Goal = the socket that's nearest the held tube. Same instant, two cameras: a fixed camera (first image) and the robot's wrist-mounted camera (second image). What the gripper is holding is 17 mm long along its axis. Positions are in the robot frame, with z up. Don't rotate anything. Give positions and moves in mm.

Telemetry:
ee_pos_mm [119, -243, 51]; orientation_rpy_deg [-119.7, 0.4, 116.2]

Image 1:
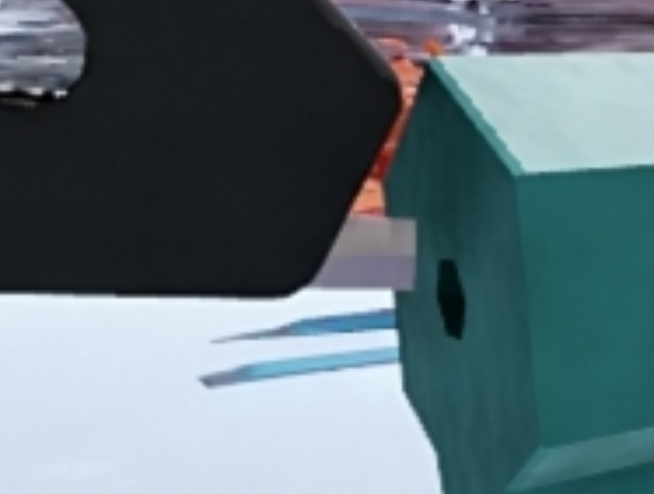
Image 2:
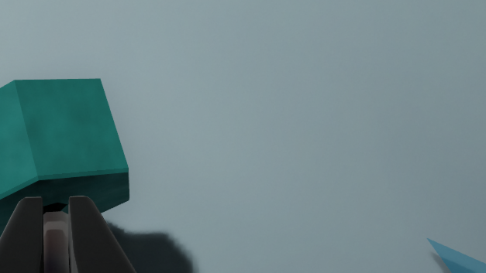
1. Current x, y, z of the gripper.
[119, -243, 51]

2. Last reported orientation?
[-119.7, 0.4, 116.2]
